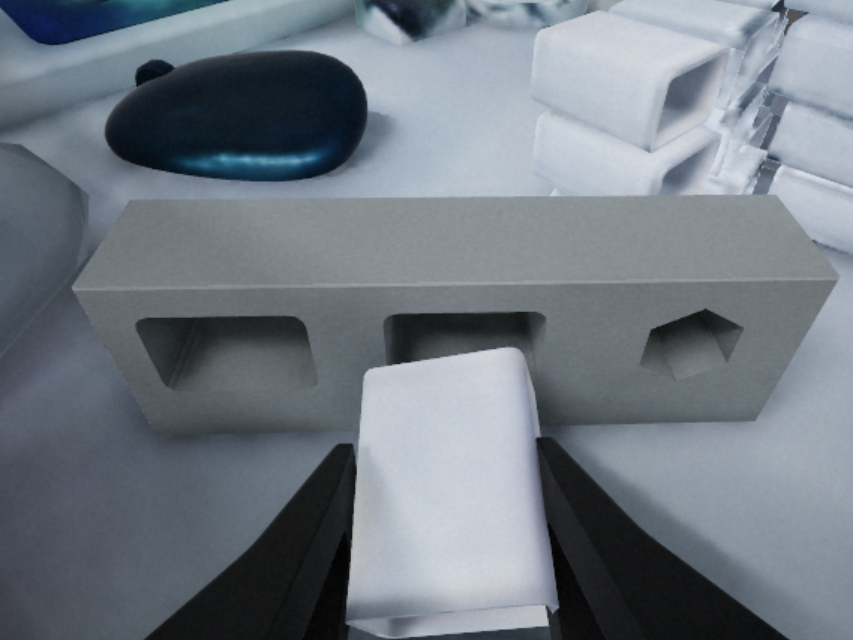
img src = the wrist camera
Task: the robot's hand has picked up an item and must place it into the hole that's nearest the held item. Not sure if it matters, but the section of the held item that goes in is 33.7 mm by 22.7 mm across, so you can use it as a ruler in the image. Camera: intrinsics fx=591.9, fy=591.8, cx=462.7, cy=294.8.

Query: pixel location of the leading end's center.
(452, 381)
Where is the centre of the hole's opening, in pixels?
(464, 351)
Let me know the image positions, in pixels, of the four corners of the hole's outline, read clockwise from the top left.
(381, 314), (548, 311), (537, 384), (389, 387)
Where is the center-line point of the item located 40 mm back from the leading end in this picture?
(459, 585)
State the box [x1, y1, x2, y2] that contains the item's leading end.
[359, 342, 535, 413]
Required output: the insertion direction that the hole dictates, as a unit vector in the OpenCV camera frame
[-0.04, -0.67, 0.74]
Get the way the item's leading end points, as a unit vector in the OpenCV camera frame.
[-0.04, -0.80, 0.60]
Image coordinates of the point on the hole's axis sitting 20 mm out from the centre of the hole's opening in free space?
(469, 426)
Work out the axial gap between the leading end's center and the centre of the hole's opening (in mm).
8.1 mm
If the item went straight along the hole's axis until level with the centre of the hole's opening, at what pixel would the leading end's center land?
(451, 353)
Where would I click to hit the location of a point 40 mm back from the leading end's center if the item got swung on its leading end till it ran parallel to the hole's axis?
(458, 571)
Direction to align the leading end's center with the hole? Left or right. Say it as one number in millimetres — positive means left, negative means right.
-3.1
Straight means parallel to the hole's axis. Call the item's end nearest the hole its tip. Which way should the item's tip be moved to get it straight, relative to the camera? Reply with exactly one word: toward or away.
away
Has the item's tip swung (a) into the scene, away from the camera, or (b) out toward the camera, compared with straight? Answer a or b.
b
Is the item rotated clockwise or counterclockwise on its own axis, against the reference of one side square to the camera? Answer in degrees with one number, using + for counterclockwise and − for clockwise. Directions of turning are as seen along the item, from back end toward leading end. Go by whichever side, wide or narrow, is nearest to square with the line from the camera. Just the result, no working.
12.8
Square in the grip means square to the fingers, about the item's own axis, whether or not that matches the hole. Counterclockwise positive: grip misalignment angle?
+14.4°
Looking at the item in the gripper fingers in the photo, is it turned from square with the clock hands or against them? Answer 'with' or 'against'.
against
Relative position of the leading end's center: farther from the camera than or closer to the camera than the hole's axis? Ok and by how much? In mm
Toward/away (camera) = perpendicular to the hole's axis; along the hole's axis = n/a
farther, 0.3 mm
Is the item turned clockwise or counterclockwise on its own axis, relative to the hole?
counterclockwise
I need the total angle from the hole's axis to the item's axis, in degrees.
10.6°
